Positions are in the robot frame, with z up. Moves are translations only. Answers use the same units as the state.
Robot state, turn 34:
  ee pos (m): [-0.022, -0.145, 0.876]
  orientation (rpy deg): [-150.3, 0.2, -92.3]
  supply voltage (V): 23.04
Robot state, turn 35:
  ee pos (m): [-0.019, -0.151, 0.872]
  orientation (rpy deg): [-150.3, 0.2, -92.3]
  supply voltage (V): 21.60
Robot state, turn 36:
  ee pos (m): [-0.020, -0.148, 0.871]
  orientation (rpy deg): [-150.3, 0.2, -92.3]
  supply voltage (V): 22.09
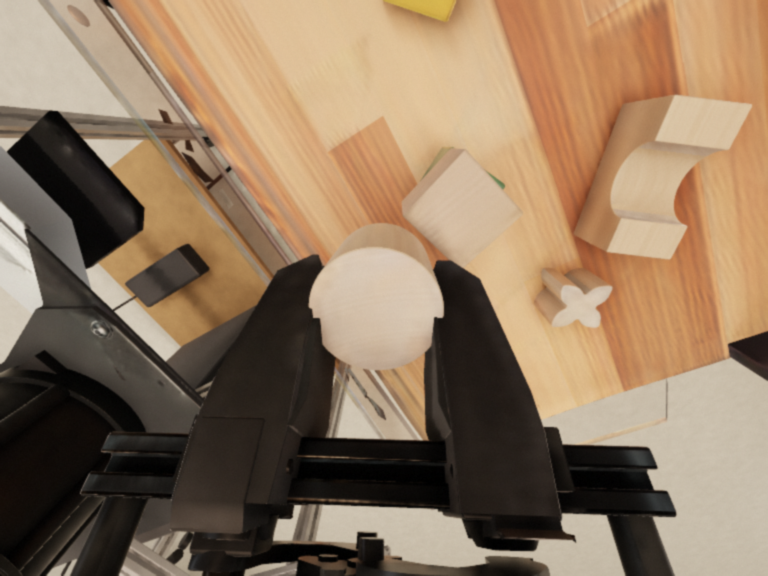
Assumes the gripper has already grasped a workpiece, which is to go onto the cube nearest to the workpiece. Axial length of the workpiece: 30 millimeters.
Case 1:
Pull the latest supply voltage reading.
22.09 V
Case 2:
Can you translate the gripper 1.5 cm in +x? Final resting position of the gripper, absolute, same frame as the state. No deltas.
[-0.005, -0.148, 0.871]
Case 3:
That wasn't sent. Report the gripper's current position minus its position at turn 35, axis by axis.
[-0.001, 0.003, -0.001]
